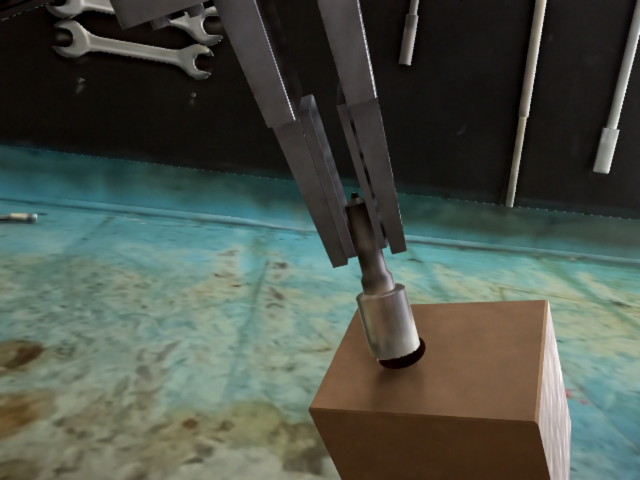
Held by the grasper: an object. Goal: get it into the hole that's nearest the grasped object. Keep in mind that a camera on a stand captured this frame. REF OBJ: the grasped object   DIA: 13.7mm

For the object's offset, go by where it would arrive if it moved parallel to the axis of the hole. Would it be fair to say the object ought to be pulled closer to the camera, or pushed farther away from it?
pushed

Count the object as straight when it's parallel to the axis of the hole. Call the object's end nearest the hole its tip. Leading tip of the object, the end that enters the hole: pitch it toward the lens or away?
Away
